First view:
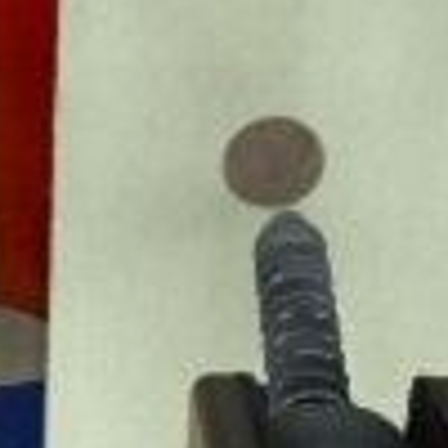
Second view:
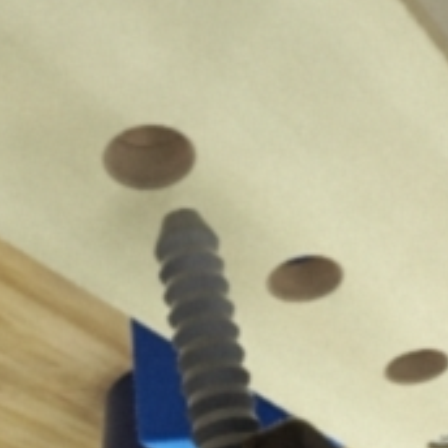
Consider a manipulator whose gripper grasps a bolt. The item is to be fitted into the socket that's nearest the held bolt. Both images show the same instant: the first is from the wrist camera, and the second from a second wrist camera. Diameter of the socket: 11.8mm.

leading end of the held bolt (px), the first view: [286, 228]
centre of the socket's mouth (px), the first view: [273, 163]
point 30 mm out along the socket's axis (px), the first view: [296, 282]
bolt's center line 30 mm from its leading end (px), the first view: [308, 391]
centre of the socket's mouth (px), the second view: [149, 158]
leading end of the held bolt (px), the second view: [181, 219]
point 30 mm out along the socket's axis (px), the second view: [165, 334]
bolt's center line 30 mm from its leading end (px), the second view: [222, 416]
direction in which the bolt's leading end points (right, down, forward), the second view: [-0.19, -0.88, 0.44]
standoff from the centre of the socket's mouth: 9 mm
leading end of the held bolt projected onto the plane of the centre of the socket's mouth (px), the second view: [175, 169]
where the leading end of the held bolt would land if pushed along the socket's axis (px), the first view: [280, 193]
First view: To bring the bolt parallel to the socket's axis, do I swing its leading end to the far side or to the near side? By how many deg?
far side, 8 deg
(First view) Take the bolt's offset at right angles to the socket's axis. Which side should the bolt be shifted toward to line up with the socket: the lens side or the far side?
the lens side
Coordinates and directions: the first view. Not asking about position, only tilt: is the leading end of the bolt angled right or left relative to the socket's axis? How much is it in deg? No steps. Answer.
right, 2 deg
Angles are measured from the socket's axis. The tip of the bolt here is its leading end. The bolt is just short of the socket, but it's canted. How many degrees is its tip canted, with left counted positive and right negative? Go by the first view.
-2°
